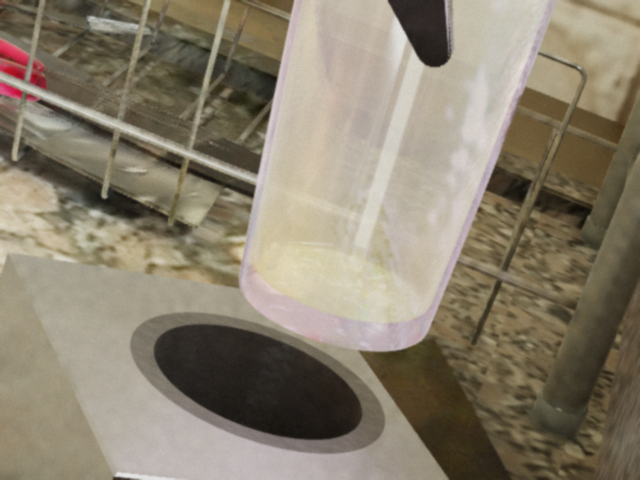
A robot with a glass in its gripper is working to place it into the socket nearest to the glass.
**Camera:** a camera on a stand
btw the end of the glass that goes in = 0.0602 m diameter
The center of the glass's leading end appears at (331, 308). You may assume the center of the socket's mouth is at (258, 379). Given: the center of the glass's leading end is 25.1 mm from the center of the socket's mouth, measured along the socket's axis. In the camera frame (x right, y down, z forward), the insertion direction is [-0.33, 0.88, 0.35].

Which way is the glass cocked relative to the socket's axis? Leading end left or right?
Right
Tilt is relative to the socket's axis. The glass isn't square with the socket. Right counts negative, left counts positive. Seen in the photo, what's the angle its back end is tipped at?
4°
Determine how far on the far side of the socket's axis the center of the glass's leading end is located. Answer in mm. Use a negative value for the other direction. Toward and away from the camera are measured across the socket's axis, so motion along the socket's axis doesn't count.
+7.4
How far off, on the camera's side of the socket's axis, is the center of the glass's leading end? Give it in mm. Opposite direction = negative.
-7.4
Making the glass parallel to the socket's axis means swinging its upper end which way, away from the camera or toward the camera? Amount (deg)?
0°
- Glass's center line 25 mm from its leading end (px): (355, 228)
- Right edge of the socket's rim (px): (361, 418)
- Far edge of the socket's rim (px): (275, 339)
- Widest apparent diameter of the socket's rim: 220 px
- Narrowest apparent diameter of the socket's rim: 92 px
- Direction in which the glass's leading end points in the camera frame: [-0.26, 0.90, 0.34]
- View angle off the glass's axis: 68°
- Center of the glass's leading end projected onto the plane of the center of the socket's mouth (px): (302, 384)
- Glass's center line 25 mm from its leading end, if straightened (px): (361, 230)
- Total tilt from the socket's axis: 4°
